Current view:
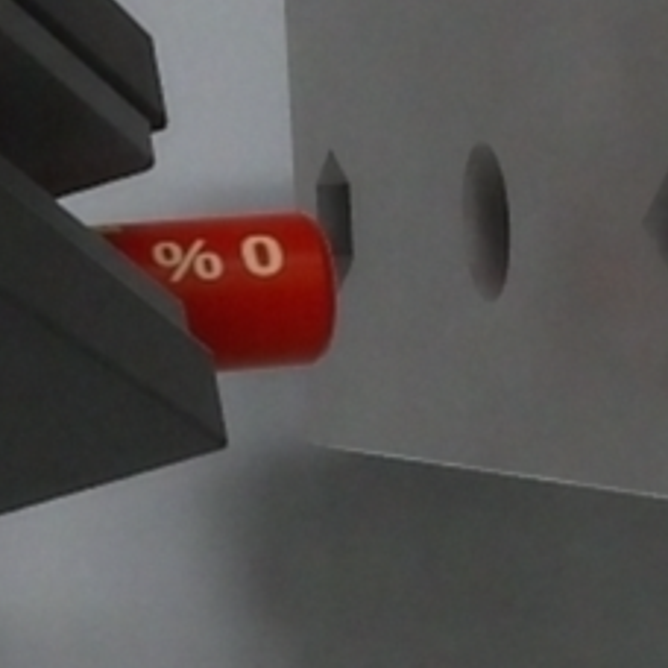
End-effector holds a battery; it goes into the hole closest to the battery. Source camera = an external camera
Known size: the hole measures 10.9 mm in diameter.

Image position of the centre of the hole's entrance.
x=485, y=222

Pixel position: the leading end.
x=320, y=287

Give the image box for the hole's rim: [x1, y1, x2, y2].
[462, 140, 510, 303]

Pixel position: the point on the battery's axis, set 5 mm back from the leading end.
x=247, y=292

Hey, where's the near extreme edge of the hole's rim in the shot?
x=510, y=220

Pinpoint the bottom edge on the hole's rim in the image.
x=490, y=303

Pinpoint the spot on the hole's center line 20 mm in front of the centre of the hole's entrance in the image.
x=195, y=239

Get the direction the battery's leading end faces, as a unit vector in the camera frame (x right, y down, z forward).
[0.94, -0.07, 0.34]

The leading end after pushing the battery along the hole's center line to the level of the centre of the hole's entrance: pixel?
x=498, y=276

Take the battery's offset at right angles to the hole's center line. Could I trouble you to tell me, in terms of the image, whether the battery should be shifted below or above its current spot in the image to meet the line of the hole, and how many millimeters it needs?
Above, 3.6 mm

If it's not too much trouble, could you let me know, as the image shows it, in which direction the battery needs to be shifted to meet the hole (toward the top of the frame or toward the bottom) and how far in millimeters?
Toward the top of the frame, 3.6 mm
